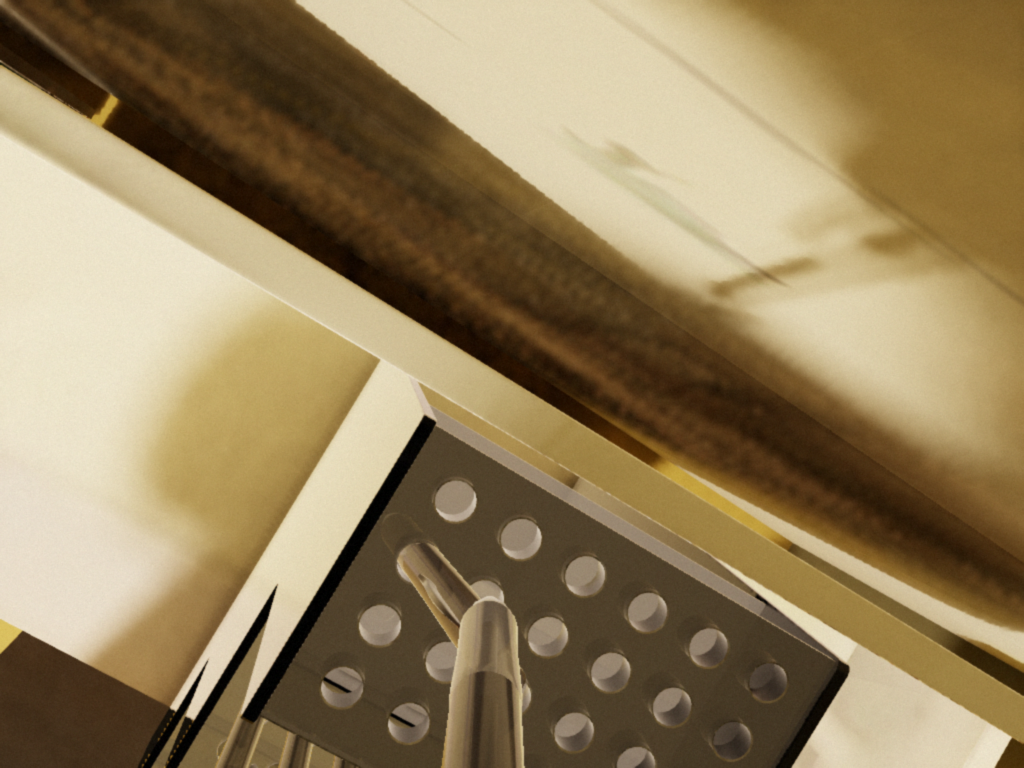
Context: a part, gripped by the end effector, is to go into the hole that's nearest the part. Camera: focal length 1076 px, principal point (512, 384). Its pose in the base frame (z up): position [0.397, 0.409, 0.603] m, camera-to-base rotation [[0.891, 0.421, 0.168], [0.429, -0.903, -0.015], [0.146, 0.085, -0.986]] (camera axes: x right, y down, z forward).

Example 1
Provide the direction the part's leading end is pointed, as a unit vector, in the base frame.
[0.13, 0.04, -0.99]

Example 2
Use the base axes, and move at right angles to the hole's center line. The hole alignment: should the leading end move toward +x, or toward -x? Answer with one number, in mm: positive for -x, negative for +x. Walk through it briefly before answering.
Move to the right ≈ 0.0 mm, along [0.90, 0.43, 0.00]
Move toward the bottom of the picture ≈ -6.7 mm, along [0.43, -0.90, 0.00]
x: 0.0 × 0.9 + -6.7 × 0.43 = -2.9 mm
Answer: 2.9

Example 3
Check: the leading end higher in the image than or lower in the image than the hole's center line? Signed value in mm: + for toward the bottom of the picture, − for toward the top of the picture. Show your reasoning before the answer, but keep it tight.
Leading end at (489, 603), hole at (455, 501)
Gap along the axis ≈ 71.0 mm
Pushed straight in, it lands at (455, 526)
Its miss has a component of 25.3 px toward the bottom of the picture
Scale that way ≈ 3.75 px/mm
Offset = 25.3 / 3.75 = 6.7 mm
Answer: 6.7

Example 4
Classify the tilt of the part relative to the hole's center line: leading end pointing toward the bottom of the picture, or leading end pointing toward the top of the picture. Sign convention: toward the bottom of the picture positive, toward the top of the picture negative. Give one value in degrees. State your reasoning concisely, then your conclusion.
Leading end at (489, 603)
50 mm back along its center line: (486, 693)
If it were straight, that would be at (530, 697)
The difference has a component of 5.3 px toward the top of the picture
At about 6.38 px/mm, that's 5.3 / 6.38 = 0.8 mm
Its back end leans asin(0.8 / 50) = 1° that way, so its leading end points toward the bottom of the picture
Answer: 1

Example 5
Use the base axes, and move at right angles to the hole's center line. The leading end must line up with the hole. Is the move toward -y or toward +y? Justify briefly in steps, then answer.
Move to the right ≈ 0.0 mm, along [0.90, 0.43, 0.00]
Move toward the bottom of the picture ≈ -6.7 mm, along [0.43, -0.90, 0.00]
y: 0.0 × 0.43 + -6.7 × -0.9 = 6.0 mm
Answer: +y

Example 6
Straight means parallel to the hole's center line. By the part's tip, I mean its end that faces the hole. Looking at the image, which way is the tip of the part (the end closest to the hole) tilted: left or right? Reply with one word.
right

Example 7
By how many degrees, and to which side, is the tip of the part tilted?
8° to the right

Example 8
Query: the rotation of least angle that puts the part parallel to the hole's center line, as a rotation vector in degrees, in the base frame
[-3, 7, 0]

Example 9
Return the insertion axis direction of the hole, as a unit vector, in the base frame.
[0.00, 0.00, -1.00]

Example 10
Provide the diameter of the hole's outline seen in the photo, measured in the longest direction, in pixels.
42 px

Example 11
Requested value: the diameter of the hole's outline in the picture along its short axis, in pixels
40 px

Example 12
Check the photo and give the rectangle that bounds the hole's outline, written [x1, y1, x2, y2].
[435, 480, 476, 521]

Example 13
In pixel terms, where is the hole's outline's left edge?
(434, 501)

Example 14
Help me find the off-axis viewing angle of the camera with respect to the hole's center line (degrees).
12 deg

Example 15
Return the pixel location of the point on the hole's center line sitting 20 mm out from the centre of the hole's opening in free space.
(463, 517)
